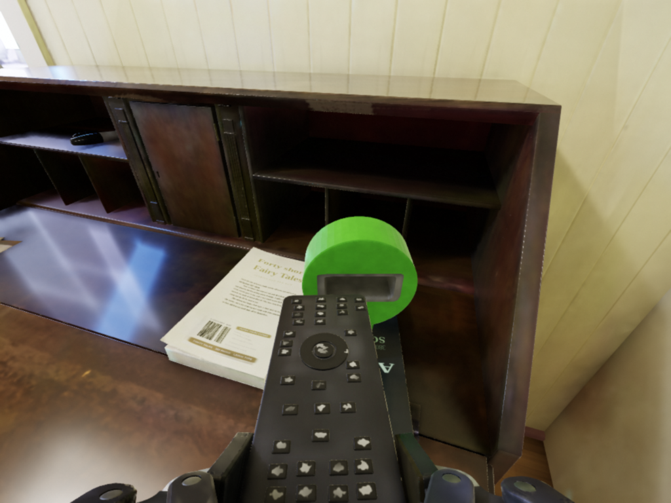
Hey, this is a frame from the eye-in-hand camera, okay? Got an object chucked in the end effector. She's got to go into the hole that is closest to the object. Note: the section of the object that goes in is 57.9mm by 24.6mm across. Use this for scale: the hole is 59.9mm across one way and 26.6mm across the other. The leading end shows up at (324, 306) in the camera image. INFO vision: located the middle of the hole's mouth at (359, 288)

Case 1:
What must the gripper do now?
Tilt the object's back end 8.5 degrees away from the camera, pivoting on its leading end. Shift the object 27.9 mm right and 15.1 mm away from the camera. Then guide it straight in.
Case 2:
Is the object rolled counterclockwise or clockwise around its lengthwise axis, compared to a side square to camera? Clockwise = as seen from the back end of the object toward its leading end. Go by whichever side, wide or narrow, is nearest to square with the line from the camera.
counterclockwise
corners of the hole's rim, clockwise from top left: (324, 276), (396, 276), (392, 299), (324, 299)
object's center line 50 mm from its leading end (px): (324, 360)
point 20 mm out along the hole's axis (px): (361, 305)
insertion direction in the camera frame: [-0.01, -0.58, 0.82]
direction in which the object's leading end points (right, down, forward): [-0.03, -0.45, 0.89]
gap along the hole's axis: 34.5 mm
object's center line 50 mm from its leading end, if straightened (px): (323, 368)
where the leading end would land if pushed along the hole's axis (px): (325, 276)
